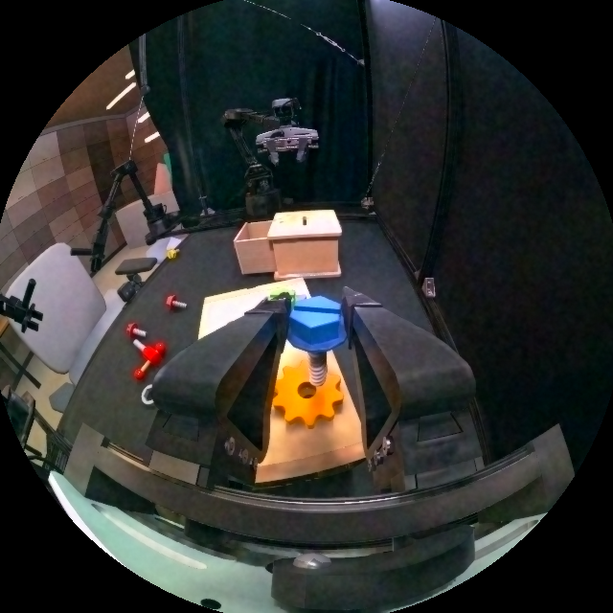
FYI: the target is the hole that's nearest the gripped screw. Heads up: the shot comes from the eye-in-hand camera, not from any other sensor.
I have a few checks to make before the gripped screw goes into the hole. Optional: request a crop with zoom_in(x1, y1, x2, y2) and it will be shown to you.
zoom_in(260, 330, 360, 430)
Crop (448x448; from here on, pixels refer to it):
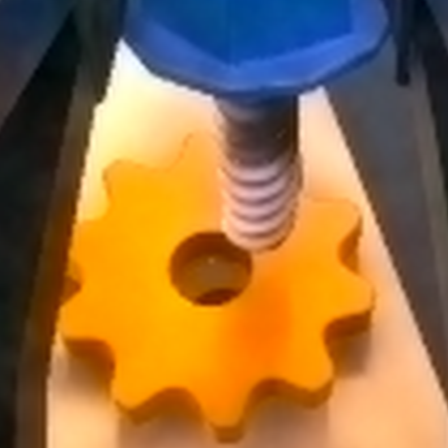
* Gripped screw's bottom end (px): [260, 223]
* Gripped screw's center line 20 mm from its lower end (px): [257, 138]
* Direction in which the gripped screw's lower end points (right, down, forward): [0.05, 0.82, 0.57]
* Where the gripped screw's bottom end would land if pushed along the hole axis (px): [261, 254]

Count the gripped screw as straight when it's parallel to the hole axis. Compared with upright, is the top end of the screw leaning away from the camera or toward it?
away

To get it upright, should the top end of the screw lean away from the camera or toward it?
toward

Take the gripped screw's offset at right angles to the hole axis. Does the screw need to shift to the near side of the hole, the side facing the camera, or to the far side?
near

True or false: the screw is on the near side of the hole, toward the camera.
False

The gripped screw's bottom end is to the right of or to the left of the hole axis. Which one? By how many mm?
Right, 8.4 mm

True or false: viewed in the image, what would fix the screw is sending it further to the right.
False
